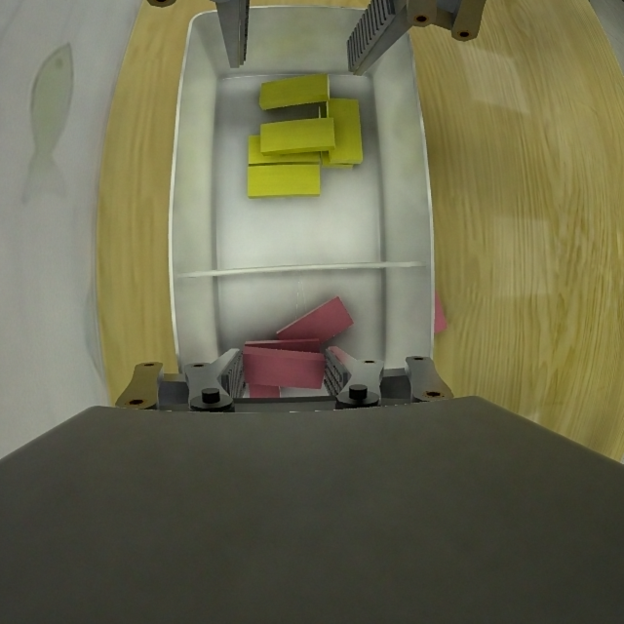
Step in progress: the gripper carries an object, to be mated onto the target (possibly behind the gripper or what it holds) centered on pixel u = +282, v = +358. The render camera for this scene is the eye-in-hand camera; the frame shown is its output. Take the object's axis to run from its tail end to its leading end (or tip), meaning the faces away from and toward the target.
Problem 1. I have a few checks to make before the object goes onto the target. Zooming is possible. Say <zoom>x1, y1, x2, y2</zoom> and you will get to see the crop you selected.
<zoom>210, 300, 340, 430</zoom>
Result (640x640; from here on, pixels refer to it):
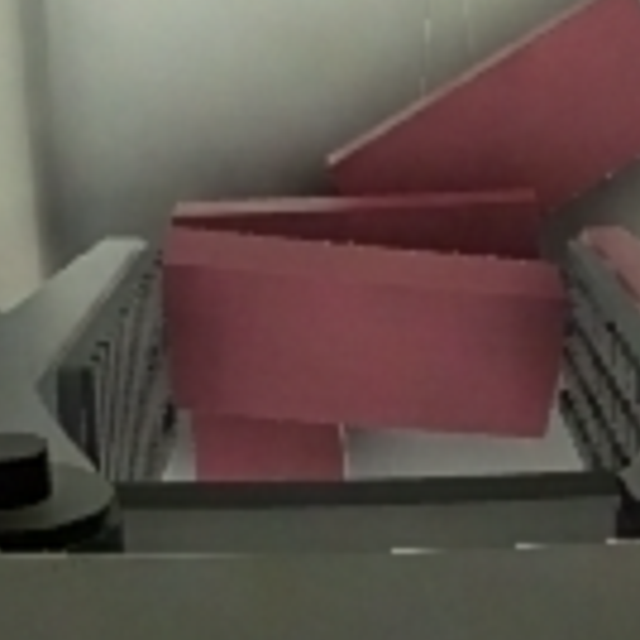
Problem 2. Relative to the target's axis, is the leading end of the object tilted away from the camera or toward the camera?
Toward
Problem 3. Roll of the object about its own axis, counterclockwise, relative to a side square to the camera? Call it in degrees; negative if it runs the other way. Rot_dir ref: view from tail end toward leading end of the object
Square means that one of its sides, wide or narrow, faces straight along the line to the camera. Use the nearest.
-7
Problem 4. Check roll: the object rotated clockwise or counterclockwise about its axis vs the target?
Clockwise
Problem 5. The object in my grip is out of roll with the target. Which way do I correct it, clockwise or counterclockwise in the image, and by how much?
Counterclockwise, by 9°.
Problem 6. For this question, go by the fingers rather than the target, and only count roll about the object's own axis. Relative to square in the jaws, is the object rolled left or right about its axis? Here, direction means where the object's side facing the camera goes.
Right
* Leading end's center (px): (360, 318)
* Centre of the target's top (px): (358, 287)
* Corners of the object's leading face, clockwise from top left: (169, 225), (568, 263), (538, 401), (161, 369)
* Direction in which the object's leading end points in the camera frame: [-0.09, -0.43, 0.90]
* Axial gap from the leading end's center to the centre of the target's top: 13.2 mm
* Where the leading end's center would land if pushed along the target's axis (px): (362, 287)
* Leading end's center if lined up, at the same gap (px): (356, 318)
